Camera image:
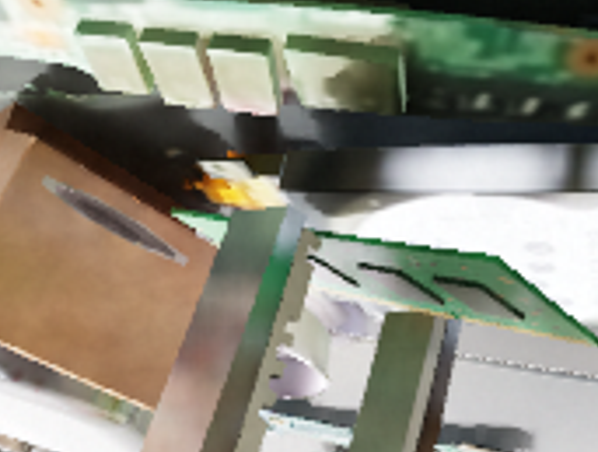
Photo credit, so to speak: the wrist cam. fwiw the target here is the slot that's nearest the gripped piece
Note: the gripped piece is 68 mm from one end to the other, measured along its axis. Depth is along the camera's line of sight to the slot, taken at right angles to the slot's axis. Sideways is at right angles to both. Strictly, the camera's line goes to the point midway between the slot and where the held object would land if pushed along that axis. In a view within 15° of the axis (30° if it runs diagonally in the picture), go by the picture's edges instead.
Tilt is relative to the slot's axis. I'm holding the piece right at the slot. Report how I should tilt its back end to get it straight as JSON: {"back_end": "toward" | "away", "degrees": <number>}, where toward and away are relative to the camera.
{"back_end": "toward", "degrees": 2}
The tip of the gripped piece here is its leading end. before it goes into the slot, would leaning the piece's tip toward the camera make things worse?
yes
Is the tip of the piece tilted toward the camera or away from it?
toward
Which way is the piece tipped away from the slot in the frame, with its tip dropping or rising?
dropping
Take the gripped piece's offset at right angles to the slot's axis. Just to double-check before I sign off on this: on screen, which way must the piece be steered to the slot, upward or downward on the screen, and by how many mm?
Downward, 3.4 mm
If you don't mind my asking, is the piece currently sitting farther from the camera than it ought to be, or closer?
farther
